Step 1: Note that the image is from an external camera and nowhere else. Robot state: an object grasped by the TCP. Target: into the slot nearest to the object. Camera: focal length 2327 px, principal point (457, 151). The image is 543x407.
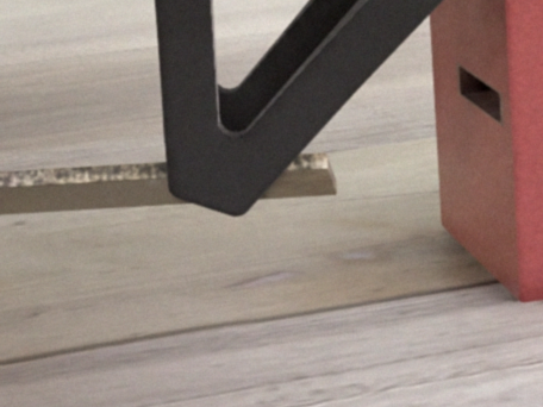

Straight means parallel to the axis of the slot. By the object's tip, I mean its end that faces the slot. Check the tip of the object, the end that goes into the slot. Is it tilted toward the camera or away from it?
Toward the camera
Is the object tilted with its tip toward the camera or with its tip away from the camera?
It's tilted 14° with its tip toward the camera.
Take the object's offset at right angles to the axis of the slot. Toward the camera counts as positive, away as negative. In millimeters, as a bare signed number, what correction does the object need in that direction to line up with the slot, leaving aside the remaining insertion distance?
-3.2
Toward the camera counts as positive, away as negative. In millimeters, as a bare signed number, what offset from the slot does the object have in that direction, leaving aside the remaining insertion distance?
3.2
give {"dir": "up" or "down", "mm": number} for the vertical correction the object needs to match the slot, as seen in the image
{"dir": "up", "mm": 12.2}
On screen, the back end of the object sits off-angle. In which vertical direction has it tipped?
Up
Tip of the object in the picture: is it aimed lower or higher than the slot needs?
lower
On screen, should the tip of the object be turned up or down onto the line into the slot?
up
